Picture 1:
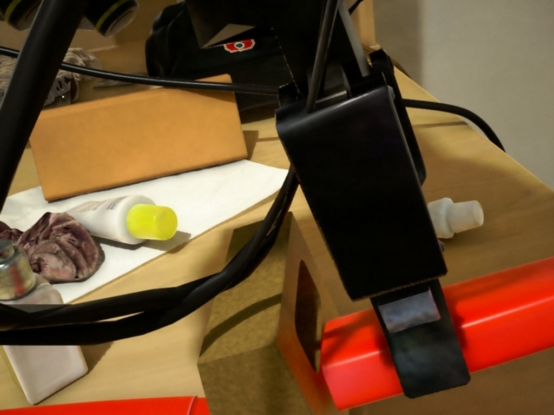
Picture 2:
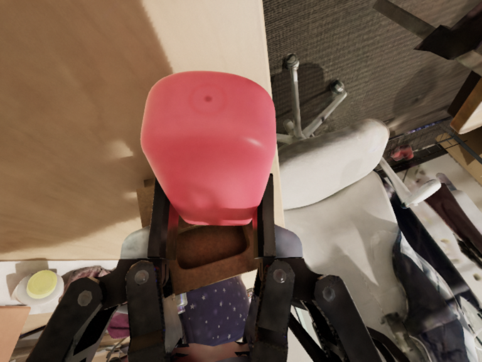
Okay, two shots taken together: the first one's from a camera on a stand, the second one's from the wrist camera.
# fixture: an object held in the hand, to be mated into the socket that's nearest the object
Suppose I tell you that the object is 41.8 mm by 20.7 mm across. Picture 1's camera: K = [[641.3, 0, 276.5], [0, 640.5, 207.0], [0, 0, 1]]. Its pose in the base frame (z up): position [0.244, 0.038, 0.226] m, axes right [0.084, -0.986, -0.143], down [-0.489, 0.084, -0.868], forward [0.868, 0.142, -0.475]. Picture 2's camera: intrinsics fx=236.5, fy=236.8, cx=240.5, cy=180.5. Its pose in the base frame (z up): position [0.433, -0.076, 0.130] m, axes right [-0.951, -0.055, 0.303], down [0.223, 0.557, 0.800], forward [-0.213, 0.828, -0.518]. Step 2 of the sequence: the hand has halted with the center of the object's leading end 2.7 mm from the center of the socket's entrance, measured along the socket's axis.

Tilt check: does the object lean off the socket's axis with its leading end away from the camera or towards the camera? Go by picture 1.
Towards
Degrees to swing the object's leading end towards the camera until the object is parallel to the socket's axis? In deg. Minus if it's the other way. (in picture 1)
-2
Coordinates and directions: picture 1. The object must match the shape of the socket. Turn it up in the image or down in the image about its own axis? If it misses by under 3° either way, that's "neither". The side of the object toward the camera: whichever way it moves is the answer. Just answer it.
Down
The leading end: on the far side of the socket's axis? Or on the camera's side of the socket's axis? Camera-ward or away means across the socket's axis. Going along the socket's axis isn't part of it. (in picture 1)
Far side
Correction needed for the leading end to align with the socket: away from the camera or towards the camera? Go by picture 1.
Towards
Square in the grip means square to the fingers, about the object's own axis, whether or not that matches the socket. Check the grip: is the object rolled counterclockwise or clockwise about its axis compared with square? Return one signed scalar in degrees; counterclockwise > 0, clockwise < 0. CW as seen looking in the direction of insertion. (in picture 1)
-1
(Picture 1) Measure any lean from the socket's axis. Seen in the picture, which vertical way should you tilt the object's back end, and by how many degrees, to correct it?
Down, 2°
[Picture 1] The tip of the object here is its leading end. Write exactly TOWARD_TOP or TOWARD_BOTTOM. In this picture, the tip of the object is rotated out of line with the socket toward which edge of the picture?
TOWARD_BOTTOM
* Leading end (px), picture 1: (333, 363)
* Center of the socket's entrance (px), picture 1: (309, 313)
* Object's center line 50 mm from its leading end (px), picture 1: (469, 323)
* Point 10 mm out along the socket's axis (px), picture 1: (335, 306)
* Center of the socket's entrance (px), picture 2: (211, 241)
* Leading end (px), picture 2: (218, 208)
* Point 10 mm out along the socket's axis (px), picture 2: (211, 239)
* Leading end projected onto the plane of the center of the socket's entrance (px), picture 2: (217, 209)
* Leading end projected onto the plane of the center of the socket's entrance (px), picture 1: (325, 364)
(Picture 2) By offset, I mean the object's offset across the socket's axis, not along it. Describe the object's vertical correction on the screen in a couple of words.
Move it down
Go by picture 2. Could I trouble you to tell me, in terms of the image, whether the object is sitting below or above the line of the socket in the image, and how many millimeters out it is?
Above, 19.5 mm
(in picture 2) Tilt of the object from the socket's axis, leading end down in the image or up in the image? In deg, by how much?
Up, 1°
